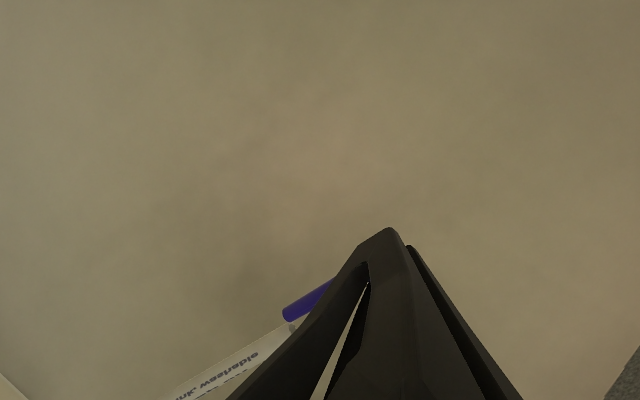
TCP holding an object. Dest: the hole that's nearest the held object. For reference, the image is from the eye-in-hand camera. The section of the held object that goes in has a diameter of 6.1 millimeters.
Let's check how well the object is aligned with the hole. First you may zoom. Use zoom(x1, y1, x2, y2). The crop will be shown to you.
zoom(220, 270, 340, 390)
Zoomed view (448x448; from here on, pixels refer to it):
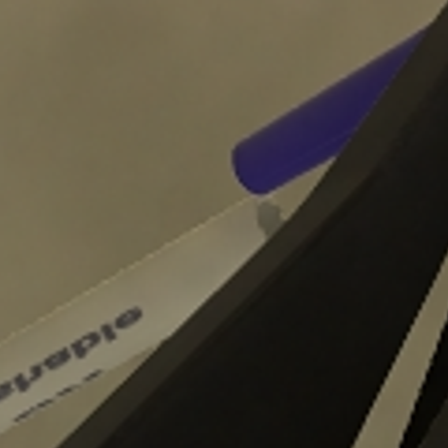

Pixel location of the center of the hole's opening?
[275, 228]

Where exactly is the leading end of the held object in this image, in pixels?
[255, 165]

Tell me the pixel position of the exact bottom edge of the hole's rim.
[290, 258]

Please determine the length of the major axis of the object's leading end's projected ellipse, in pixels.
61 px

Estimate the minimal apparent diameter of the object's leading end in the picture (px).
44 px

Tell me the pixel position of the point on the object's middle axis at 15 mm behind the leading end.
[352, 109]

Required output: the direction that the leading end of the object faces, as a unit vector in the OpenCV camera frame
[-0.66, 0.52, 0.55]

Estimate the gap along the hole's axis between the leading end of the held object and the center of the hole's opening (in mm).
3.8 mm

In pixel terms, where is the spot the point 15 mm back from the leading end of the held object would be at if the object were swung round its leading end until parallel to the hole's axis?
[381, 92]

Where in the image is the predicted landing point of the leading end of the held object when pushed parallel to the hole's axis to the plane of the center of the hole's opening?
[224, 183]

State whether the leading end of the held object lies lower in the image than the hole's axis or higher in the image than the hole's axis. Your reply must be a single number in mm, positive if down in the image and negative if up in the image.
-6.3

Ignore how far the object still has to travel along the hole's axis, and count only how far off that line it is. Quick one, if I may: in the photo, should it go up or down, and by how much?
Down, 6.3 mm

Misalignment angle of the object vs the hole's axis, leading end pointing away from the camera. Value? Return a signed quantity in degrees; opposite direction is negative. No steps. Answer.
26

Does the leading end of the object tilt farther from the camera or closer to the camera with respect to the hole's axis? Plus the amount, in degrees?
farther, 26°

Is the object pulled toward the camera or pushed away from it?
pulled
